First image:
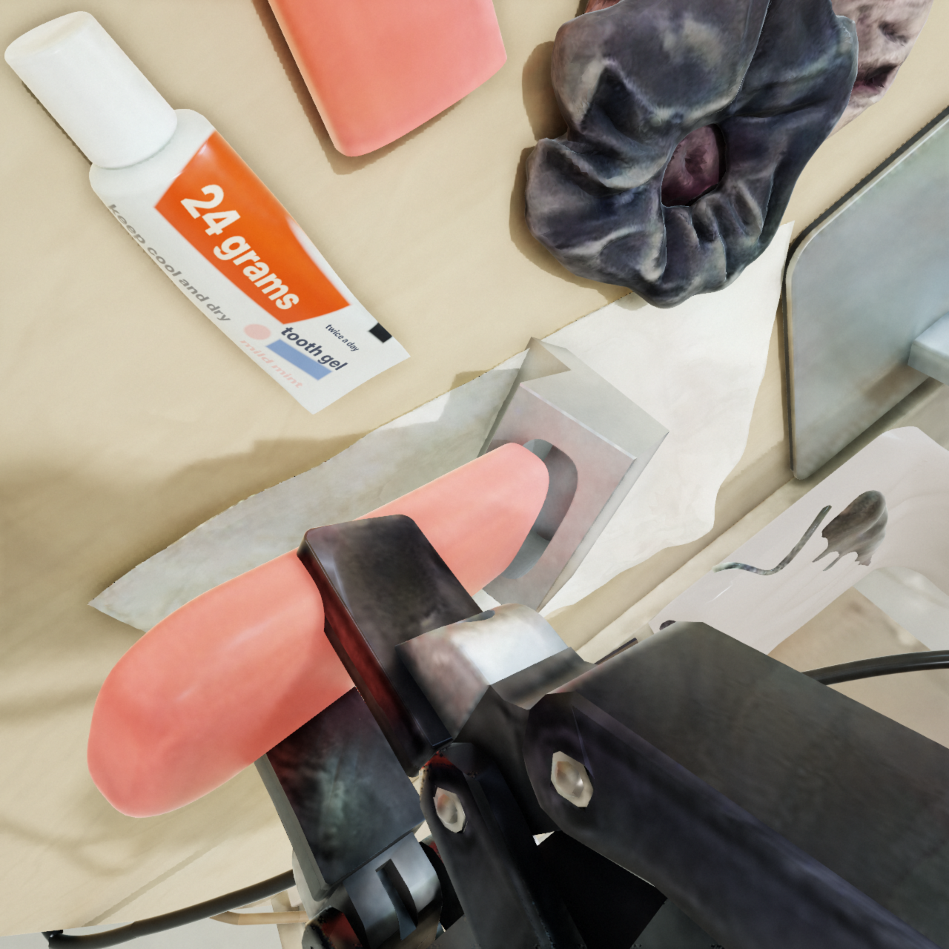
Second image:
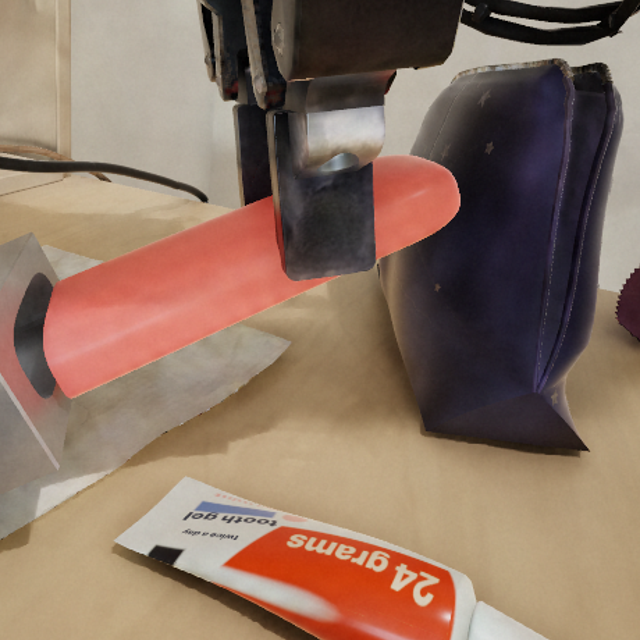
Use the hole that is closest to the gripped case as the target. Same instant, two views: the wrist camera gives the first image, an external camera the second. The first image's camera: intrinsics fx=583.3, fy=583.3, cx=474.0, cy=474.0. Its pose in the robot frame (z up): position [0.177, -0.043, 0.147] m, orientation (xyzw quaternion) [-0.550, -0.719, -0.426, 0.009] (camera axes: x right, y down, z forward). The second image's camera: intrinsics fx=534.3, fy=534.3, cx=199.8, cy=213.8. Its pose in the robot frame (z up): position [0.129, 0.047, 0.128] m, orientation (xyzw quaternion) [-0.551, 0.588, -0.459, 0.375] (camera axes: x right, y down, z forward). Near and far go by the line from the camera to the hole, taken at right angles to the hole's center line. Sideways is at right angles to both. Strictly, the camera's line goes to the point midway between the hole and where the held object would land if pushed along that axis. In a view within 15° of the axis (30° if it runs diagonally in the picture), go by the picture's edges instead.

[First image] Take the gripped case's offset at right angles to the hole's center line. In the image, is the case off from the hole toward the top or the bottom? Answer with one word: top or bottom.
top

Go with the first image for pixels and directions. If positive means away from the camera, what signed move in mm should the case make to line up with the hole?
-5 mm

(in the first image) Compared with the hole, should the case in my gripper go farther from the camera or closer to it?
It should go closer to the camera.

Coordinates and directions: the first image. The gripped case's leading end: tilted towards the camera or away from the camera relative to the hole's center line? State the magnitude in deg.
0 deg
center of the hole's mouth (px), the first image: (524, 513)
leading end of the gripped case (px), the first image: (500, 513)
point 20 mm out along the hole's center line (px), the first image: (490, 536)
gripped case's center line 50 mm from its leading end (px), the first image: (390, 585)
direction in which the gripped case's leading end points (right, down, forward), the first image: [0.49, -0.24, 0.84]
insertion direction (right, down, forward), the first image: [0.49, -0.23, 0.84]
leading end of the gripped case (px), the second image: (63, 333)
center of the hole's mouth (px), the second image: (43, 327)
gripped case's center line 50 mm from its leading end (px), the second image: (237, 258)
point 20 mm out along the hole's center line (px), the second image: (114, 297)
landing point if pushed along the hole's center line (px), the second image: (54, 337)
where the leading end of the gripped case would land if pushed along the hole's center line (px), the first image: (505, 510)
